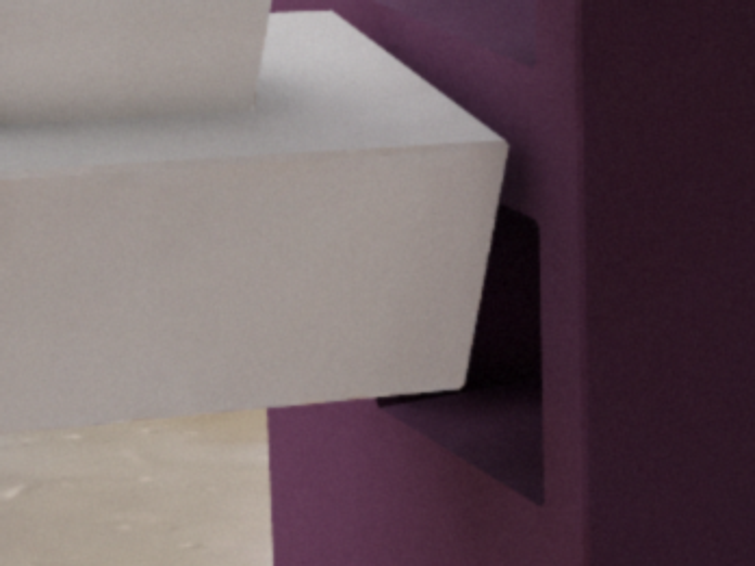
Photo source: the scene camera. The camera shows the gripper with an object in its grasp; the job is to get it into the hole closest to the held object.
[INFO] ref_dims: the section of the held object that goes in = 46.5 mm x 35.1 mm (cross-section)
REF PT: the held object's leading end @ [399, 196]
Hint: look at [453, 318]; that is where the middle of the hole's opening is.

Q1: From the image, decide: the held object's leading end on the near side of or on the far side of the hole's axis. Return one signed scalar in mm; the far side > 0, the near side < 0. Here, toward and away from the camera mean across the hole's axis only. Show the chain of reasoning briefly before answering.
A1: Leading end at [399, 196], hole at [453, 318]
Gap along the axis ≈ 5.8 mm
Pushed straight in, it lands at [438, 190]
Its miss has a component of 5.7 px to the near side
Scale that way ≈ 3.21 px/mm
Offset = 5.7 / 3.21 = 1.8 mm
=> -1.8

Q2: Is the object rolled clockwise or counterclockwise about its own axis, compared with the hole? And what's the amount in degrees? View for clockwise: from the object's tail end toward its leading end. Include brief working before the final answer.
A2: Across its leading end, its midline runs from [378, 316] to [420, 73]
Matched to the hole, that would run from [391, 324] to [407, 65]
So it's rolled about 11° clockwise
=> 11 deg clockwise

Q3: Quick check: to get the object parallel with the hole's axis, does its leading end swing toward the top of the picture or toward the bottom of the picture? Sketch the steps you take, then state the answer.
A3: Leading end at [399, 196]
50 mm back along its center line: [60, 219]
If it were straight, that would be at [45, 250]
The difference has a component of 27.7 px toward the top of the picture
At about 7.93 px/mm, that's 27.7 / 7.93 = 3.5 mm
Its tail end leans asin(3.5 / 50) = 4° that way, so its leading end points toward the bottom of the picture
=> up

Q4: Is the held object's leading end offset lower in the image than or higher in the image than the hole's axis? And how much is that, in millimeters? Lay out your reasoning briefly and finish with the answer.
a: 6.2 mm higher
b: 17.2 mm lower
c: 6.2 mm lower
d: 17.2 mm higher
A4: Leading end at [399, 196], hole at [453, 318]
Gap along the axis ≈ 5.8 mm
Pushed straight in, it lands at [438, 190]
Its miss has a component of 129.3 px toward the top of the picture
Scale that way ≈ 7.51 px/mm
Offset = 129.3 / 7.51 = 17.2 mm
=> d

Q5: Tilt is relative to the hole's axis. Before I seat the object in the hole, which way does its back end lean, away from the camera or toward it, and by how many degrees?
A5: Toward the camera, by 7 degrees.

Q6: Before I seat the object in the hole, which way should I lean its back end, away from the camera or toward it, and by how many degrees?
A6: Away from the camera, by 7 degrees.
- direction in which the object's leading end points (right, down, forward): [0.83, -0.09, 0.55]
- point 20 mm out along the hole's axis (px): [317, 341]
